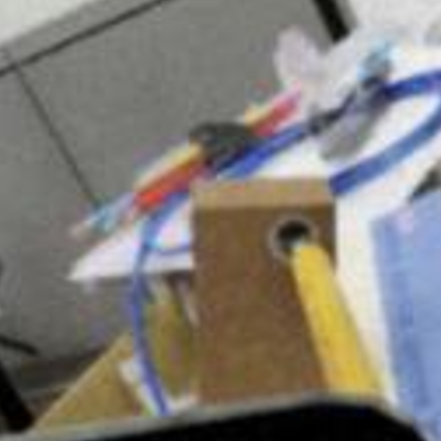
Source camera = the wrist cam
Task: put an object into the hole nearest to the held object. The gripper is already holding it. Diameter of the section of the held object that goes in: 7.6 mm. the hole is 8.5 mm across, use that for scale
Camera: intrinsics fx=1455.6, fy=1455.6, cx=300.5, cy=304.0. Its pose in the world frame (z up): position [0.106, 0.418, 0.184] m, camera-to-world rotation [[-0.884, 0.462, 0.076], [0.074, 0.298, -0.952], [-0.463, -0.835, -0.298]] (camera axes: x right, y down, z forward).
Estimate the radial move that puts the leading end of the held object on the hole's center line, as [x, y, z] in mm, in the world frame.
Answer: [1.4, 0.0, 2.1]
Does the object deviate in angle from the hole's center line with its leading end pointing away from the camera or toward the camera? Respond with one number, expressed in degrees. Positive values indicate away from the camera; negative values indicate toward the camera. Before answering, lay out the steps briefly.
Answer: Leading end at [305, 248]
50 mm back along its center line: [328, 314]
If it were straight, that would be at [326, 321]
The difference has a component of 6.8 px toward the camera
At about 5.27 px/mm, that's 6.8 / 5.27 = 1.3 mm
Its rear end leans asin(1.3 / 50) = 1° that way, so its leading end points away from the camera
Answer: 1
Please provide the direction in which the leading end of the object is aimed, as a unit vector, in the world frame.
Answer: [0.02, -1.00, -0.02]
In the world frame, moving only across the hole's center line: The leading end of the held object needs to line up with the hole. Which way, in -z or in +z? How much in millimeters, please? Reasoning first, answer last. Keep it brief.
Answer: Move right ≈ -1.8 mm, along [-0.98, 0.00, -0.22]
Move away from the camera ≈ -1.8 mm, along [0.22, 0.00, -0.98]
z: -1.8 × -0.22 + -1.8 × -0.98 = 2.2 mm
Answer: +z, 2.2 mm
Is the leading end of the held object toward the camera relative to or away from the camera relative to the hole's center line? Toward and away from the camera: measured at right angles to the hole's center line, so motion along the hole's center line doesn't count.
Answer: away
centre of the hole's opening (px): [294, 239]
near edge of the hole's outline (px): [288, 221]
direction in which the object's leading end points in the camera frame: [-0.08, -0.27, 0.96]
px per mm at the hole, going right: 4.7
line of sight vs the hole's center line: 15°
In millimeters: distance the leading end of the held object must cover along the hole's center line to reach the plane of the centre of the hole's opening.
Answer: Unclear from this far: roughly 0 to 31 mm. A closer look would settle it.
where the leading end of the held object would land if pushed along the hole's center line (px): [304, 245]
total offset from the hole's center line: 2.6 mm
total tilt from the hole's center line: 2°
